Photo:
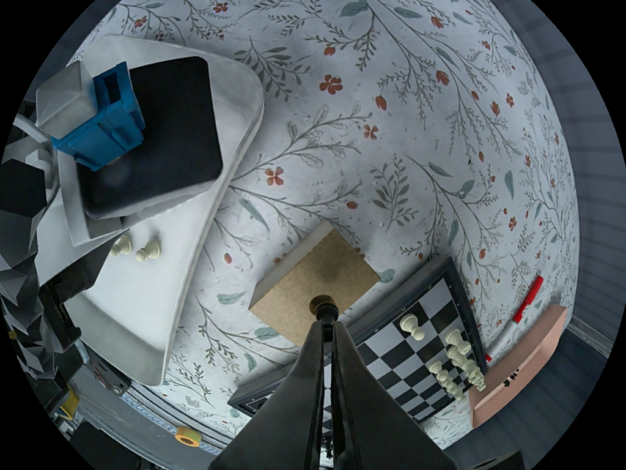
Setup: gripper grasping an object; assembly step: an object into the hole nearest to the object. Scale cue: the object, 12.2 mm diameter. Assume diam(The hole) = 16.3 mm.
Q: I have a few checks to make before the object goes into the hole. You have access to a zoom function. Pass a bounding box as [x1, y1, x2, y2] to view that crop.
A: [290, 250, 400, 360]
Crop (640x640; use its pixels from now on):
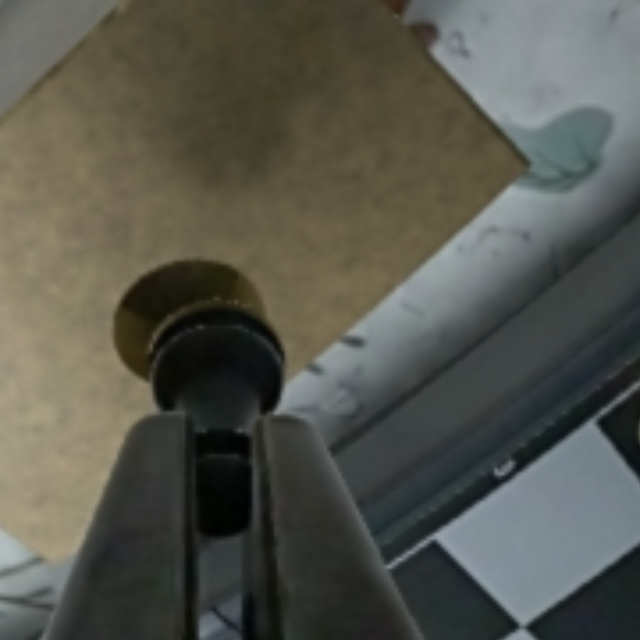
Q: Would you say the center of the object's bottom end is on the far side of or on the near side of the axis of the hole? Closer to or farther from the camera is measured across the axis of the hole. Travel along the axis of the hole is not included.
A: Near side
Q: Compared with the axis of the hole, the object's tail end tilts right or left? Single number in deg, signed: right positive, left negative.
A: -7.5
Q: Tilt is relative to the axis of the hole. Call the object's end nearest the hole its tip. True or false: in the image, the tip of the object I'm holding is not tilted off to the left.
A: True
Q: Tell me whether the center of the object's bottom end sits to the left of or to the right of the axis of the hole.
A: Right
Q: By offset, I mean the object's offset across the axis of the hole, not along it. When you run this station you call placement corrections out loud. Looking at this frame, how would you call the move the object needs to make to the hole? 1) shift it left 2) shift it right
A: 1
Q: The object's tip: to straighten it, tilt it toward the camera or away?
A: Toward, by 2.6°.
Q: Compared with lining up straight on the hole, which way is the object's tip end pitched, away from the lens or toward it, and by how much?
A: Away from the lens, 2.6°
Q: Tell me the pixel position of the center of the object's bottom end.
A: (216, 355)
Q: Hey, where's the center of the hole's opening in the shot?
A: (189, 326)
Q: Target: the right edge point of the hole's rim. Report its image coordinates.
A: (264, 306)
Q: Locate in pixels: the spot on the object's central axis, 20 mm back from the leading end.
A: (220, 491)
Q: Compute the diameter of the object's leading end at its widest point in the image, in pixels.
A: 136 px
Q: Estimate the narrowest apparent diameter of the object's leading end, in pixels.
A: 113 px
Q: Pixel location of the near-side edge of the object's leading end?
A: (201, 298)
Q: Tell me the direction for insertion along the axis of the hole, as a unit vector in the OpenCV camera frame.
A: [-0.10, -0.23, 0.97]
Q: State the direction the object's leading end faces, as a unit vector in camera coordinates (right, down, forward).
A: [0.04, -0.22, 0.98]
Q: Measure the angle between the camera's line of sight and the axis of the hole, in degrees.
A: 32.7°
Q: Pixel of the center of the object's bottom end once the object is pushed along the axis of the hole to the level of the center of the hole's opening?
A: (189, 261)
